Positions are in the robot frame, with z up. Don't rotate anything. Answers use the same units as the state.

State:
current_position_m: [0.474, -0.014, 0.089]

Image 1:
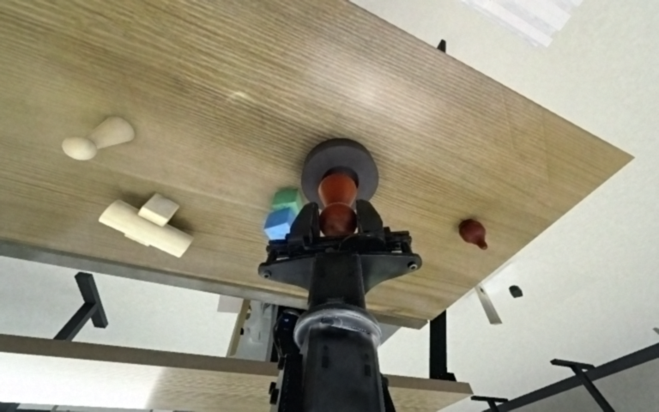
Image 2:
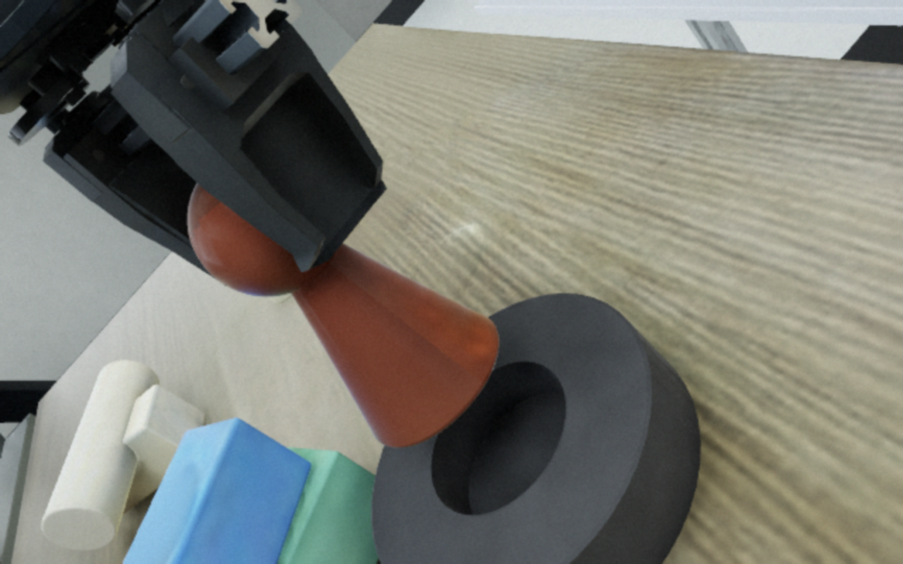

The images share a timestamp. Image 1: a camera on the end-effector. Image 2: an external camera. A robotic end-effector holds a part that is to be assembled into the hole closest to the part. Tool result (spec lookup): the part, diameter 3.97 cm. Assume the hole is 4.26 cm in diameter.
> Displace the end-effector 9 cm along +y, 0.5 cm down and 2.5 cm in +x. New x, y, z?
[0.499, 0.076, 0.084]

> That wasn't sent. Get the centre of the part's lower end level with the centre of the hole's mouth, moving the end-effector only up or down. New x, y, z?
[0.474, -0.014, 0.068]
